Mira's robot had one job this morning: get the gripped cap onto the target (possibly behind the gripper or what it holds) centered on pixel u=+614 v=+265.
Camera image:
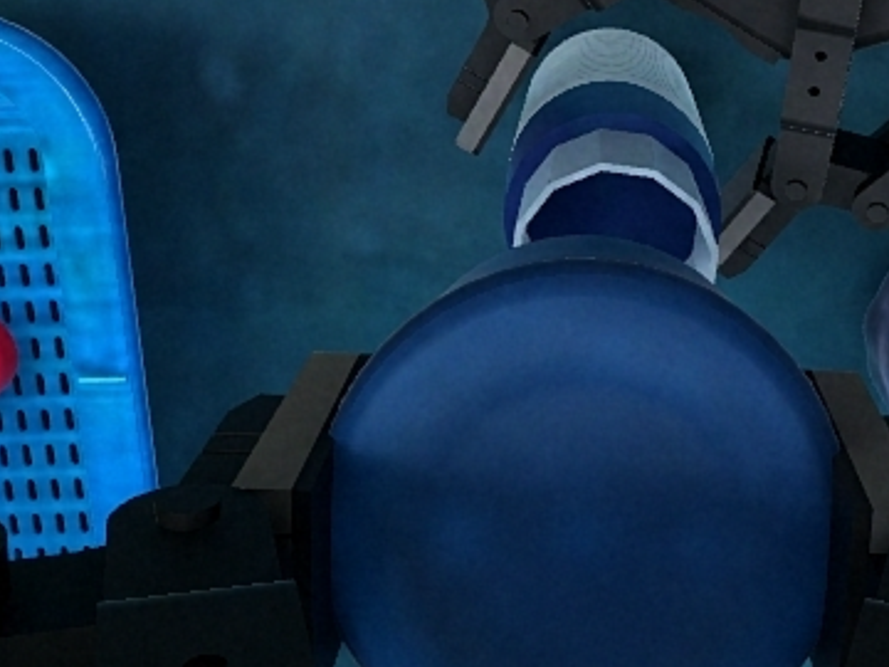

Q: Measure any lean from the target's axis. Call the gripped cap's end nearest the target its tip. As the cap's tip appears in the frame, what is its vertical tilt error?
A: Tip tilted down
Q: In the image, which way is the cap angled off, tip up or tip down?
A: Tip down
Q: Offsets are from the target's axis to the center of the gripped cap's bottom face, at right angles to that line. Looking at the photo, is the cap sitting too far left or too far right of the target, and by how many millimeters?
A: Too far left, 4.4 mm
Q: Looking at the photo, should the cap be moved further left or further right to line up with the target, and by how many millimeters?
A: Further right, 4.4 mm
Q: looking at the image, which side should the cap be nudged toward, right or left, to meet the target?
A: right
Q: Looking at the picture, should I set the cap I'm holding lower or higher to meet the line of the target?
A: lower
